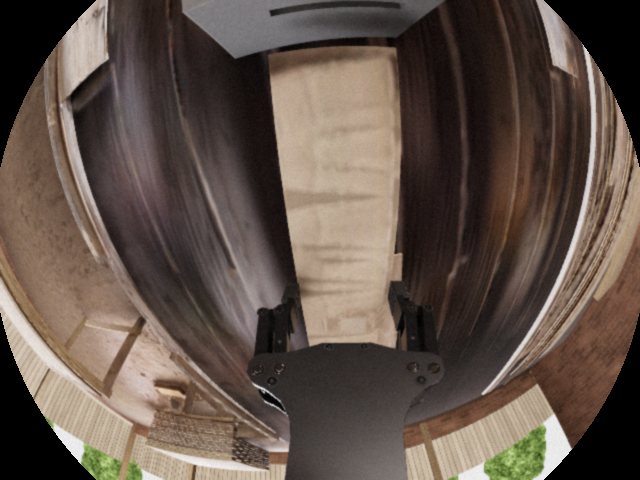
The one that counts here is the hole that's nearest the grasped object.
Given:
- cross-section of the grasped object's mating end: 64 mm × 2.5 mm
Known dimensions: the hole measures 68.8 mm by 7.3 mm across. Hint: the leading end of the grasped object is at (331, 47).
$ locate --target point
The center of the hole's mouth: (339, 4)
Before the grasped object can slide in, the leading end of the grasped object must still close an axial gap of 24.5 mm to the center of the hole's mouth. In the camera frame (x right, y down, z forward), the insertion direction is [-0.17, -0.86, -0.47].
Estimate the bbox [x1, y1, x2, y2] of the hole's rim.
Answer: [268, 3, 406, 16]
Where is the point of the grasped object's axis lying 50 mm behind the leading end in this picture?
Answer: (339, 139)
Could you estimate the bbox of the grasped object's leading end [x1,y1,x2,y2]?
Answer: [268, 47, 396, 55]
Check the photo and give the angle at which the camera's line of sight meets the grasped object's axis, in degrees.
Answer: 70.4 deg
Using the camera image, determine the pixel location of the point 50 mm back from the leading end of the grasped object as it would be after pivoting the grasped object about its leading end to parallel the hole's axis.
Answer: (348, 138)
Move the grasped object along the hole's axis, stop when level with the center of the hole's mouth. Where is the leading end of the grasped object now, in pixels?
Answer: (323, 9)
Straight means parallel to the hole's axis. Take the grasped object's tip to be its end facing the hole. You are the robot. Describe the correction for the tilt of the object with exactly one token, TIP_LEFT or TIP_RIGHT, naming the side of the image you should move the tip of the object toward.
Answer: TIP_LEFT
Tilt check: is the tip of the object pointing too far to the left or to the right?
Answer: right
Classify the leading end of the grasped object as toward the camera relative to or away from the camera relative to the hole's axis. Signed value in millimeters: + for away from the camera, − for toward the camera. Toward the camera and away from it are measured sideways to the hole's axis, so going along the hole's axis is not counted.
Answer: 2.9
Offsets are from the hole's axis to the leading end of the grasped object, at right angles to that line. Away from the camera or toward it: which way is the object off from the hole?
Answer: away
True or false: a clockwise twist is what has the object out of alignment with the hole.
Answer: False
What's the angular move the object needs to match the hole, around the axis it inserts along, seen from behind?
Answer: 7.6 degrees clockwise
